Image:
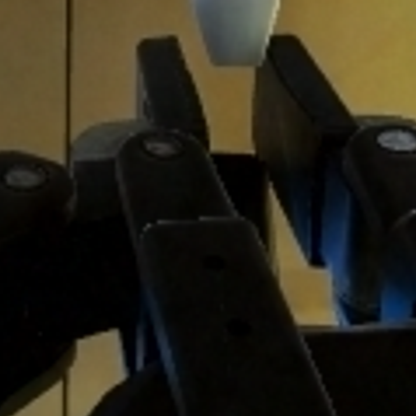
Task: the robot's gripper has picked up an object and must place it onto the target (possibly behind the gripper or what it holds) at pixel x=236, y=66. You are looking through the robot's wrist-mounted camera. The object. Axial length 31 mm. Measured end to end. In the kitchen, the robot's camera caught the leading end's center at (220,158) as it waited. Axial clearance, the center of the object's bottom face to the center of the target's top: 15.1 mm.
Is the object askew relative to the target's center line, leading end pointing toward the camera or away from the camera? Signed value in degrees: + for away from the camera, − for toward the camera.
-5
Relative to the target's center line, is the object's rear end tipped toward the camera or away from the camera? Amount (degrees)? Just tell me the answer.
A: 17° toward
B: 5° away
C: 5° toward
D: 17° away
B
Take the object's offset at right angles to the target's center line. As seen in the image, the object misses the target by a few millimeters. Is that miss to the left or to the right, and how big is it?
To the left, 2.9 mm
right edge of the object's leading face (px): (267,159)
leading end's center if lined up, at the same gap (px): (238,160)
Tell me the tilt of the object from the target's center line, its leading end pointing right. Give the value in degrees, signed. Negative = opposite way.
0
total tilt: 5°
